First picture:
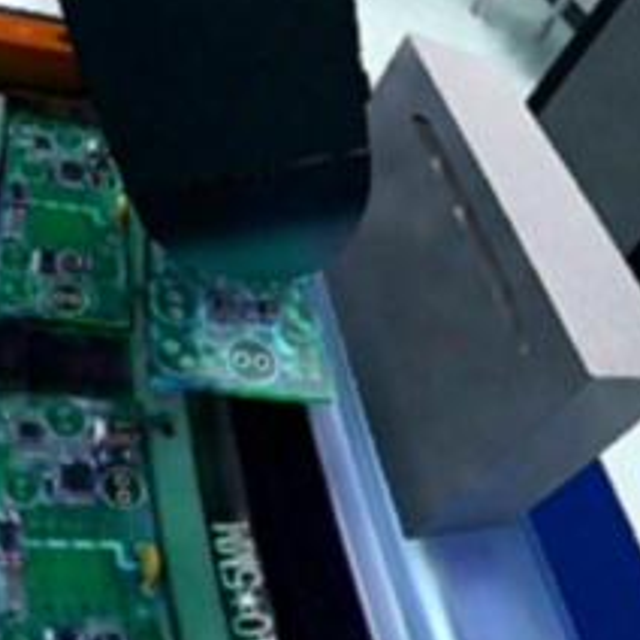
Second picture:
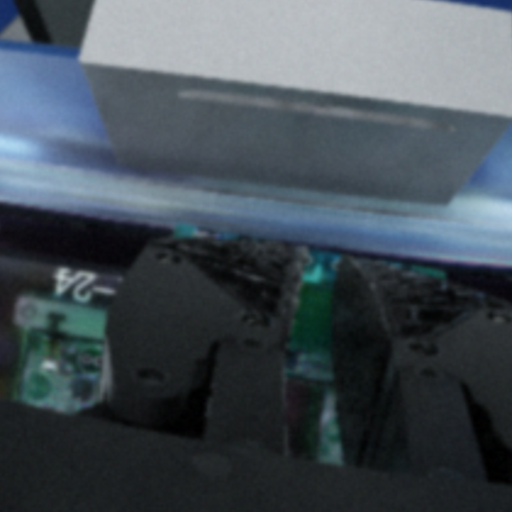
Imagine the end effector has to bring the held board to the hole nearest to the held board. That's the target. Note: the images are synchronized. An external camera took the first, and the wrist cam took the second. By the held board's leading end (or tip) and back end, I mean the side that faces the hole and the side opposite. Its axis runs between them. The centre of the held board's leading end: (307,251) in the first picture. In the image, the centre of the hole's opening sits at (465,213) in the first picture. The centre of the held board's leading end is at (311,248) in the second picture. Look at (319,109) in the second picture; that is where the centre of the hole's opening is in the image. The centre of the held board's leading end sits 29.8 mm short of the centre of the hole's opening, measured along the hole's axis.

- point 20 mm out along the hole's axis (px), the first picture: (382,197)
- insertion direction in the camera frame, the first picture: [0.82, 0.11, 0.56]
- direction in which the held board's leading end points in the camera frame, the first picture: [0.83, 0.17, 0.53]
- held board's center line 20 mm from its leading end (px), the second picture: (297,329)
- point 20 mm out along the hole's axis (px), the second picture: (311,188)
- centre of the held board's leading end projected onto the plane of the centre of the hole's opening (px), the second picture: (322,136)
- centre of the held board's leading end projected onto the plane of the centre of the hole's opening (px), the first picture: (433,269)
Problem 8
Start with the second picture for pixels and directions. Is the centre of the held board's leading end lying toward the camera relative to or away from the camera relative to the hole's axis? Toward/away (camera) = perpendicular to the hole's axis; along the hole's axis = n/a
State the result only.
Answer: away
